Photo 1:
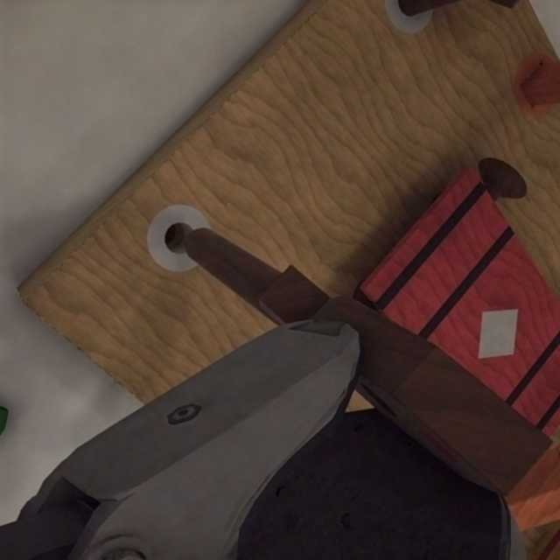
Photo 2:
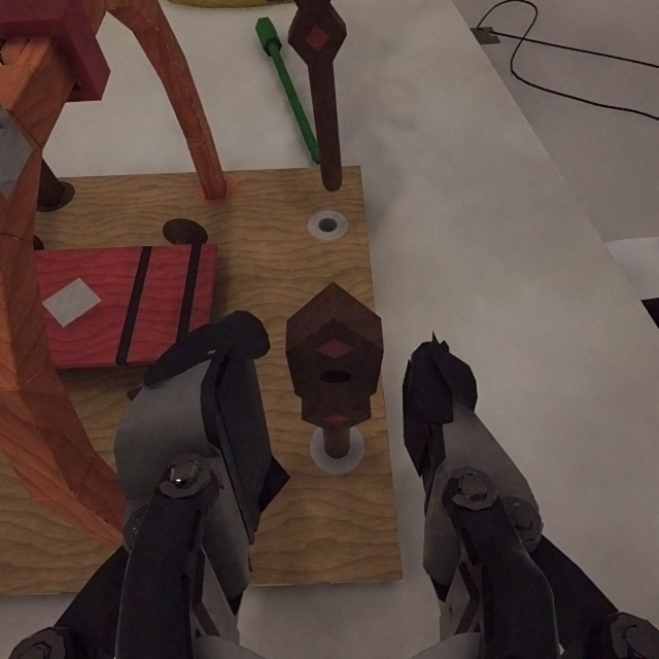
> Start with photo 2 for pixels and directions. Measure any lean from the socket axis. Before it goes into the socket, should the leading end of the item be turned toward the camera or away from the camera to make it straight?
away

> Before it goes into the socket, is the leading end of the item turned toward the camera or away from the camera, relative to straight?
toward

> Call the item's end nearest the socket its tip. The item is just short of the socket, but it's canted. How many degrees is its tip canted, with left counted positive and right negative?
-4.1°

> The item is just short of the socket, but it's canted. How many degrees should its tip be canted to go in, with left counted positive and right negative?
+4.1°

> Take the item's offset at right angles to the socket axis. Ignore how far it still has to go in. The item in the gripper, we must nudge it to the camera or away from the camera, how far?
To the camera, 1 mm.

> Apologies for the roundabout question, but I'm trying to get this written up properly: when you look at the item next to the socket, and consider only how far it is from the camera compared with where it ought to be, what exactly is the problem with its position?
It's too far from the camera

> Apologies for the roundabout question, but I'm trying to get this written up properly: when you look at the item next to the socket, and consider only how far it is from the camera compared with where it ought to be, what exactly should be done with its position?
Move it closer to the camera

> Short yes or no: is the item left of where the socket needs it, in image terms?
No

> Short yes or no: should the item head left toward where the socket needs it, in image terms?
Yes

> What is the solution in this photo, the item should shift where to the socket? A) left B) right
A
